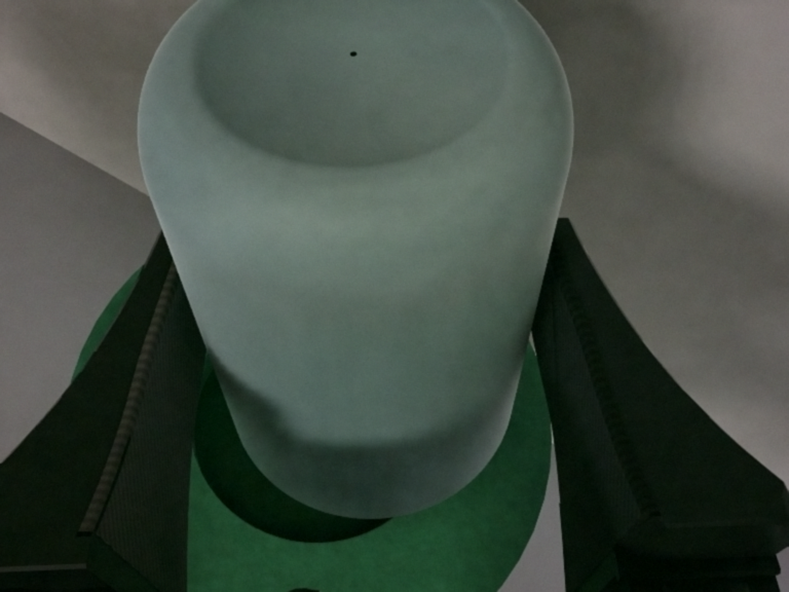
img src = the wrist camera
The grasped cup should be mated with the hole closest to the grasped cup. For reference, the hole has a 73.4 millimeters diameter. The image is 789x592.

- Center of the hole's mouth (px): [319, 410]
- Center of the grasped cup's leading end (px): [372, 380]
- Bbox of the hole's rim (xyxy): [189, 295, 443, 542]
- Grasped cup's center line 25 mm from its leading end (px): [369, 329]
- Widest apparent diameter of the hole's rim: 254 px
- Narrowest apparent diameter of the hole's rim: 246 px
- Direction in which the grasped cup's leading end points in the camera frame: [0.00, 0.55, 0.83]
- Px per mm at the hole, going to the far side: 3.4
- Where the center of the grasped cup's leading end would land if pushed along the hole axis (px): [359, 411]
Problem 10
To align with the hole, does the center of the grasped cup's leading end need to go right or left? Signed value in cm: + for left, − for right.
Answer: +1.1
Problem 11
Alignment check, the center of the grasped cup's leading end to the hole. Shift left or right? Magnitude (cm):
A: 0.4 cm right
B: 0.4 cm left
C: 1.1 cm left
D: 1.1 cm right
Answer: C
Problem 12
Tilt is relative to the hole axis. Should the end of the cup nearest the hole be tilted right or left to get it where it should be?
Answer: left
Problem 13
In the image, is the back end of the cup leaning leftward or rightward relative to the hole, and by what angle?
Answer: Leftward, 11°
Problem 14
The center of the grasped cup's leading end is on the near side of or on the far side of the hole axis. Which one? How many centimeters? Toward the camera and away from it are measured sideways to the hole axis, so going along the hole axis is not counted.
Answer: 0.3 cm to the far side
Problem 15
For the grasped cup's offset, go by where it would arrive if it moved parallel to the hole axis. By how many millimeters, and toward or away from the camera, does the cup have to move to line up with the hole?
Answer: 3 mm toward the camera.
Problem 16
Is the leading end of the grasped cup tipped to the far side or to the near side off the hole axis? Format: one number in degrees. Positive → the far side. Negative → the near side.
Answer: -7
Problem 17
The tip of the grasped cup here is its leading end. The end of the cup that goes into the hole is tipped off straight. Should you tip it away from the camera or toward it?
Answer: away
